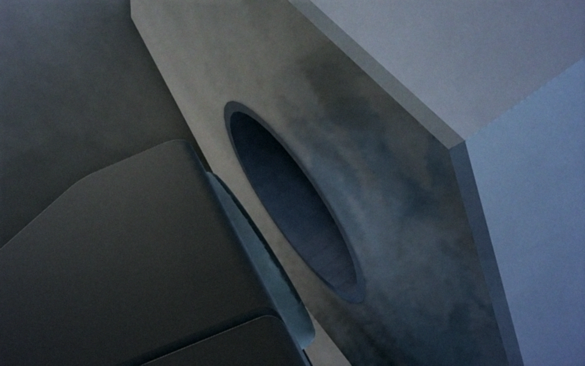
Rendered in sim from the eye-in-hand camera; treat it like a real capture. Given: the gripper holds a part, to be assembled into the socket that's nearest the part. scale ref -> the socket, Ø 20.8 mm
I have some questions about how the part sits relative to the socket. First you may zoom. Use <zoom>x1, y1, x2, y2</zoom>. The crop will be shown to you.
<zoom>150, 16, 500, 366</zoom>
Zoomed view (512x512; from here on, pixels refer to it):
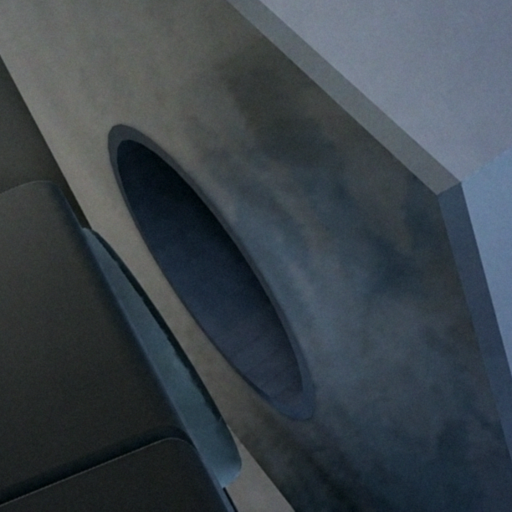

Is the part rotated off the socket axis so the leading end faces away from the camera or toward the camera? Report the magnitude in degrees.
toward, 4°

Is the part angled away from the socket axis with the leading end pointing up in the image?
no

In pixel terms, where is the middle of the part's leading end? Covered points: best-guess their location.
(166, 346)

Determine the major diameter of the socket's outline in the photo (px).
316 px

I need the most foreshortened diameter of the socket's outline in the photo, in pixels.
74 px

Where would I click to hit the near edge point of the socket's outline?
(238, 248)

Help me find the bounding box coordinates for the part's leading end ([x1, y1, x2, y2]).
[89, 223, 248, 470]

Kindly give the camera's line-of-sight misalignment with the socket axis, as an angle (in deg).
77°

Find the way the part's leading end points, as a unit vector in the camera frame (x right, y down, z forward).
[0.83, -0.52, 0.18]

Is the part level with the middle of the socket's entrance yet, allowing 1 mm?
no

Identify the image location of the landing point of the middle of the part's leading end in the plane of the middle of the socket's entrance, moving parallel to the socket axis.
(225, 306)
